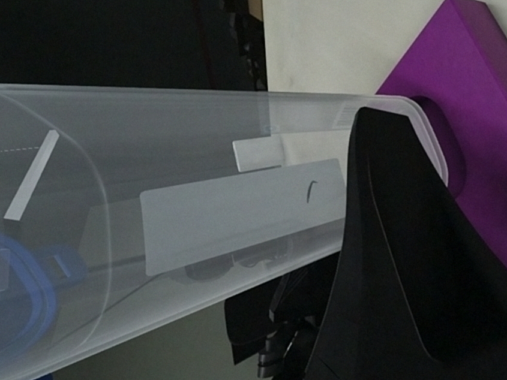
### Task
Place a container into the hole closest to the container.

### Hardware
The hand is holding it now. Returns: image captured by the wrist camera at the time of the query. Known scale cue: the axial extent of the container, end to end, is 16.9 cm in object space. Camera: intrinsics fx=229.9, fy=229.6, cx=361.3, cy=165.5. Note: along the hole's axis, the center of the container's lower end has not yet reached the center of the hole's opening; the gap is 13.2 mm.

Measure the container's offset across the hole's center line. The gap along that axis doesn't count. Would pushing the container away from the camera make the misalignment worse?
No
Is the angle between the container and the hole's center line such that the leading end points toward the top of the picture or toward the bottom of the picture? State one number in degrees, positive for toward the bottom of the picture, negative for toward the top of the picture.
2
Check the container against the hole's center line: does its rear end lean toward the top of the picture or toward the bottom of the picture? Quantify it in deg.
up, 2°
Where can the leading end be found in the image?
(401, 160)
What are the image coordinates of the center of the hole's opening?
(413, 156)
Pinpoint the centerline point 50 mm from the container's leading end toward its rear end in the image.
(313, 177)
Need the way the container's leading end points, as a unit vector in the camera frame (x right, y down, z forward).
[0.86, -0.16, 0.49]
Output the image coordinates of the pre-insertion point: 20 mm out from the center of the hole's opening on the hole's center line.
(387, 163)
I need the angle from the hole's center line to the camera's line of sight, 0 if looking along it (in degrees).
47°
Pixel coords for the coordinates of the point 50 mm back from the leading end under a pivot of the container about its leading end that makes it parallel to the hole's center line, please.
(314, 181)
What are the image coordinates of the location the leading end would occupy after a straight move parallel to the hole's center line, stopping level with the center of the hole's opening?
(418, 156)
